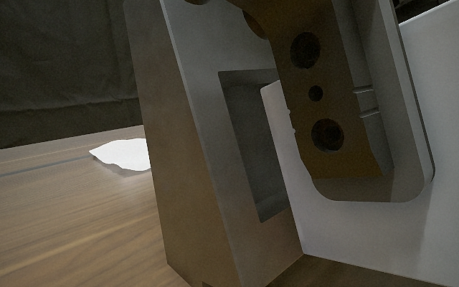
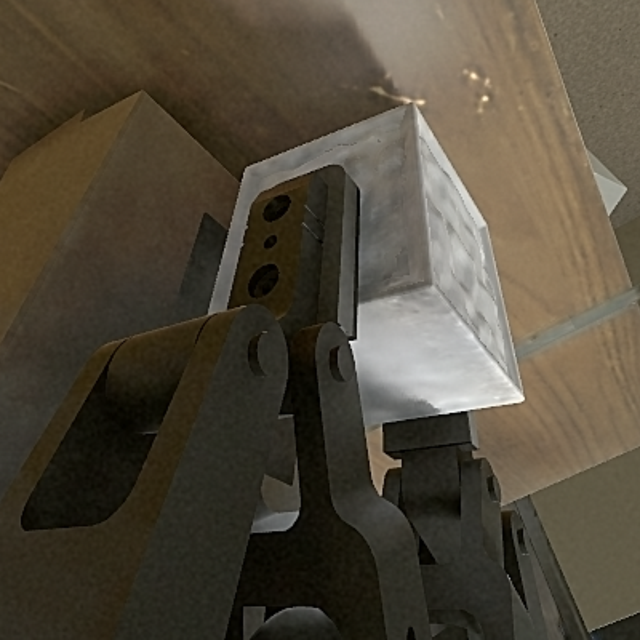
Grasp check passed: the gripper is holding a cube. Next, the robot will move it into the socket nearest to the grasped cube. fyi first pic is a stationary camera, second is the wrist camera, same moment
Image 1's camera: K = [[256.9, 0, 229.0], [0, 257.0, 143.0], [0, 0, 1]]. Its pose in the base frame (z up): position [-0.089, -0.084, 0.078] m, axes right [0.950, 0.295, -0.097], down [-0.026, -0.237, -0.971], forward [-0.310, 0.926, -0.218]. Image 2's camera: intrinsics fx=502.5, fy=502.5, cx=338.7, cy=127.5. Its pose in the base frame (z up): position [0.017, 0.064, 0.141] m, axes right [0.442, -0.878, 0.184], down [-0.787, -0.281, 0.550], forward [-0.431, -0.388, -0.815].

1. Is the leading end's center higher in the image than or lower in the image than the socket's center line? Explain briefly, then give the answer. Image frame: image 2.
Leading end at [285, 295], socket at [247, 344]
Gap along the axis ≈ 12.3 mm
Pushed straight in, it lands at [249, 305]
Its miss has a component of 38.0 px toward the top of the picture
Scale that way ≈ 3.85 px/mm
Offset = 38.0 / 3.85 = 9.9 mm
=> higher

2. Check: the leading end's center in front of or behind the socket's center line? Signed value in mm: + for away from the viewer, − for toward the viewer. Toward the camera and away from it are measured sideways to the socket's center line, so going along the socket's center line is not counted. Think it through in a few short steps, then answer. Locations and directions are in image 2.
Image 2: leading end at [285, 295], socket at [247, 344]
Image 1: leading end at [328, 151], socket at [289, 131]
Let g be the gap along the axis, d the offset away from image 2's camera, and s the offset downward in image 2
s ≈ -9.9 mm
In image 2 it looks 11.7 mm out along the axis: 0.78 g + 0.62 d + 0.03 s = 11.7
In image 1 it looks 11.1 mm out along the axis: 0.79 g - 0.51 d - 0.35 s = 11.1
Solving: g = 12.2 mm, d = 4.0 mm
=> +4.0
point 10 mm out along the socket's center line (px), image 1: [311, 126]
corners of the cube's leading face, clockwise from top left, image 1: [257, 89], [345, 79], [377, 194], [302, 254]
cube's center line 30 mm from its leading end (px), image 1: [428, 136]
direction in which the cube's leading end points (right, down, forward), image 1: [-0.59, 0.16, 0.79]
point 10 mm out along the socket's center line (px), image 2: [277, 338]
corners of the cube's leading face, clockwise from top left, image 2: [243, 167], [340, 265], [329, 432], [195, 345]
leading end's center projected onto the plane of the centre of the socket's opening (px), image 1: [300, 155]
